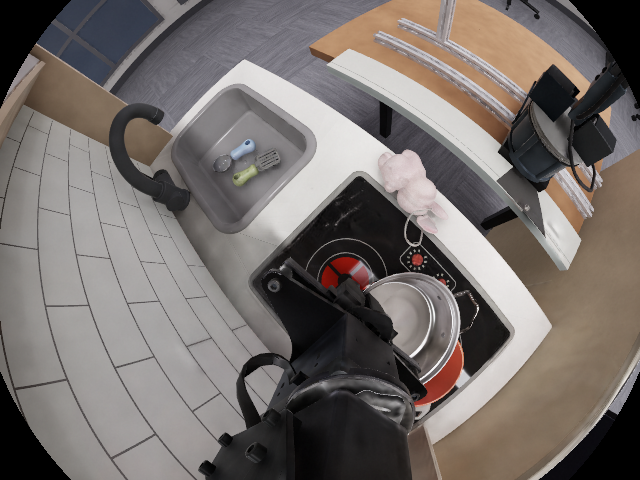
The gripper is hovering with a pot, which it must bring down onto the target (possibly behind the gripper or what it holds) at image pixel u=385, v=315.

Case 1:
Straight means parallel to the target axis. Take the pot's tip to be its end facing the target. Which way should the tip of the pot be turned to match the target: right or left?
Right

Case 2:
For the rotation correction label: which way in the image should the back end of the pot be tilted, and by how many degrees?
Left, 15°

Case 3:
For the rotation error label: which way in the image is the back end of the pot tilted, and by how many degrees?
Right, 15°

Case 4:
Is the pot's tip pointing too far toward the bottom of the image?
No
